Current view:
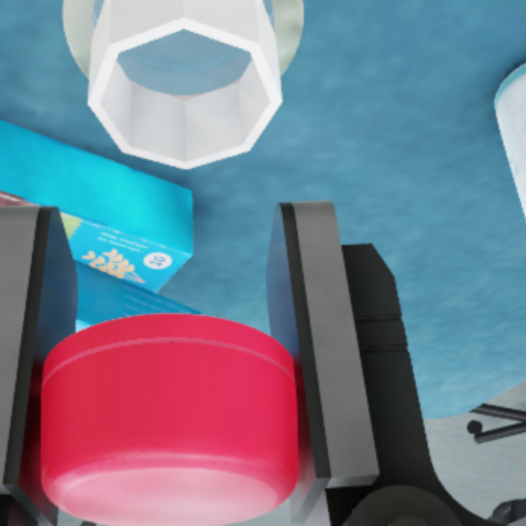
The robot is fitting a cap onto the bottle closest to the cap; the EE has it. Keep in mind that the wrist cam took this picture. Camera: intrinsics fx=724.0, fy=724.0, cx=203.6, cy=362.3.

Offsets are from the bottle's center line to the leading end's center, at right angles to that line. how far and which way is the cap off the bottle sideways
2 mm left
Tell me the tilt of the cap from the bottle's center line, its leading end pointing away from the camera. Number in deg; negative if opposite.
0
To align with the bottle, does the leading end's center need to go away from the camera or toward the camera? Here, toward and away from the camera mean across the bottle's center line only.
toward
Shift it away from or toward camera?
Toward
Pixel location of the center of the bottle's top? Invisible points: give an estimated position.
(185, 102)
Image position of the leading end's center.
(169, 375)
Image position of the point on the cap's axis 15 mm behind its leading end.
(170, 493)
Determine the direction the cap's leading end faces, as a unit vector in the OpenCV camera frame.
[-0.03, -0.89, 0.45]
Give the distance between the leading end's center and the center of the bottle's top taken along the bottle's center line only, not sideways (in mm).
34 mm
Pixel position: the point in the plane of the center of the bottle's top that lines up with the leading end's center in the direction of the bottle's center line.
(168, 164)
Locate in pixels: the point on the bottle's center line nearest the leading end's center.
(189, 328)
